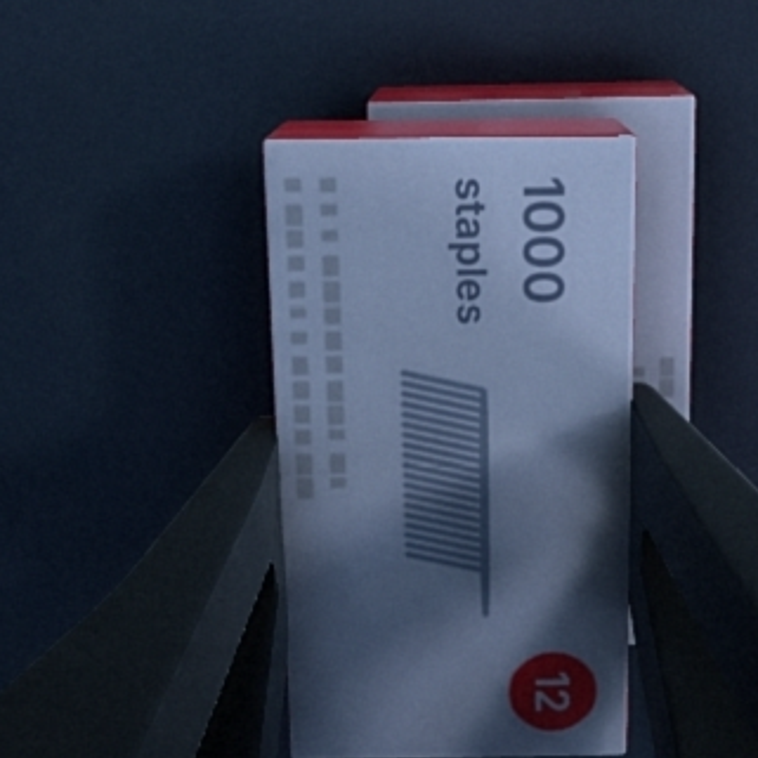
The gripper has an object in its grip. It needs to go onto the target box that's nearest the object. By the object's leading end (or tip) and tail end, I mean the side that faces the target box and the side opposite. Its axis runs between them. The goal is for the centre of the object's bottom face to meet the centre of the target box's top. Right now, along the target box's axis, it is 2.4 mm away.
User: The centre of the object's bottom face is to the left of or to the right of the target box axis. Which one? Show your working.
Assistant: Leading end at (455, 413), target box at (534, 388)
Gap along the axis ≈ 2.4 mm
Pushed straight on, it lands at (455, 404)
Its miss has a component of 79.0 px to the left
Scale that way ≈ 8.65 px/mm
Offset = 79.0 / 8.65 = 9.1 mm
=> left
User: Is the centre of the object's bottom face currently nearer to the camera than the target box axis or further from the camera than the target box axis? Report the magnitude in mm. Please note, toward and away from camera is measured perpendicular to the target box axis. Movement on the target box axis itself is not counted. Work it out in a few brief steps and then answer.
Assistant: Leading end at (455, 413), target box at (534, 388)
Gap along the axis ≈ 2.4 mm
Pushed straight on, it lands at (455, 404)
Its miss has a component of 14.8 px further from the camera
Scale that way ≈ 8.13 px/mm
Offset = 14.8 / 8.13 = 1.8 mm
=> further, 1.8 mm
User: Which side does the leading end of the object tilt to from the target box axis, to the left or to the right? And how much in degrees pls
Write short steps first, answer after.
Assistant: Leading end at (455, 413)
10 mm back along its center line: (454, 452)
If it were straight, that would be at (452, 454)
The difference has a component of 2.4 px to the right
At about 9.6 px/mm, that's 2.4 / 9.6 = 0.2 mm
Its tail end leans asin(0.2 / 10) = 1° that way, so its leading end points to the left
=> left, 1°
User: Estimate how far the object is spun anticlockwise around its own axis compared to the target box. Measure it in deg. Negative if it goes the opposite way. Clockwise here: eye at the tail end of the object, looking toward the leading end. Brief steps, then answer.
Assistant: Across its leading end, its midline runs from (295, 415) to (613, 411)
Matched to the target box, that would run from (295, 417) to (614, 409)
So it's rolled about 1° clockwise
=> -1
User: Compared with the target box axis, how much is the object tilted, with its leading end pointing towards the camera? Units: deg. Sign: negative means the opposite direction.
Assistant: -1
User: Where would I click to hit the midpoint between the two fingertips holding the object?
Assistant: (453, 441)
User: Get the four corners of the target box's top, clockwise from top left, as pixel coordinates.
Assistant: (362, 98), (699, 90), (689, 649), (386, 653)
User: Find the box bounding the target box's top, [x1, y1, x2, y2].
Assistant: [362, 90, 699, 653]
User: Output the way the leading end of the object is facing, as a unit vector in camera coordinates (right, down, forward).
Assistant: [-0.01, -0.17, 0.99]
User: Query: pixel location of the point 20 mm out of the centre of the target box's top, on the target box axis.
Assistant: (544, 471)
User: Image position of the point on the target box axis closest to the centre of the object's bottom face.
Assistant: (535, 396)
